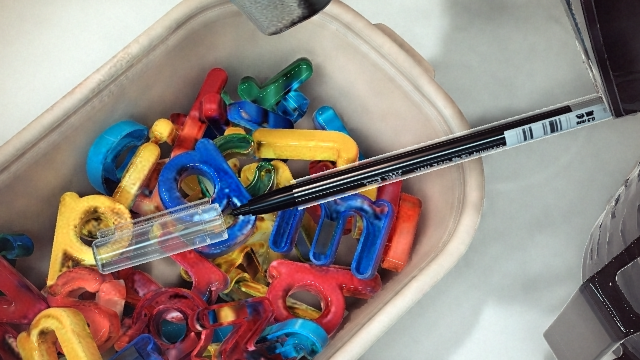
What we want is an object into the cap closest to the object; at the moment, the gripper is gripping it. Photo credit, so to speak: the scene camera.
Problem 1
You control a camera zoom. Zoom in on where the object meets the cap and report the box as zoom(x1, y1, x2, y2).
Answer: zoom(180, 140, 310, 270)
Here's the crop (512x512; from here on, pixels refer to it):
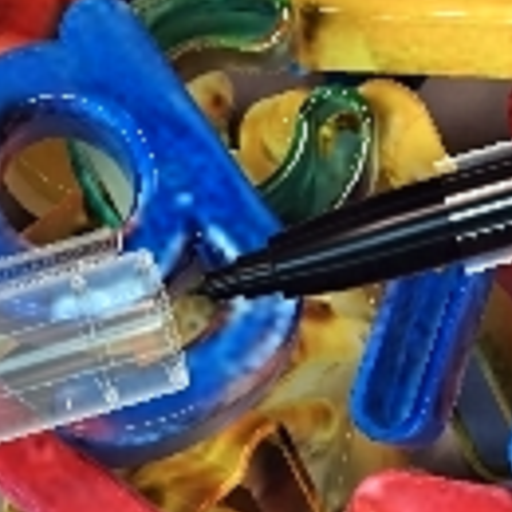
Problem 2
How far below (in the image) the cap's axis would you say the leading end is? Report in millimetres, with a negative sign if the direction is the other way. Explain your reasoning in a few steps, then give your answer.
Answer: Leading end at [180, 296], cap at [167, 317]
Gap along the axis ≈ 1.6 mm
Pushed straight in, it lands at [158, 302]
Its miss has a component of 16.6 px toward the top of the picture
Scale that way ≈ 14.14 px/mm
Offset = 16.6 / 14.14 = 1.2 mm
Final answer: -1.2
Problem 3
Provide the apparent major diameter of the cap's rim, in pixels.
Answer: 115 px
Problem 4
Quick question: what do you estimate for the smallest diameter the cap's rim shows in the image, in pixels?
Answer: 8 px
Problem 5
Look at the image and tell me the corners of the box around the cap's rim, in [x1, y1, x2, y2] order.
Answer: [150, 262, 184, 372]
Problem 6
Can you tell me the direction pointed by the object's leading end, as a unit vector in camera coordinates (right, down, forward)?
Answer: [-0.96, 0.28, -0.03]
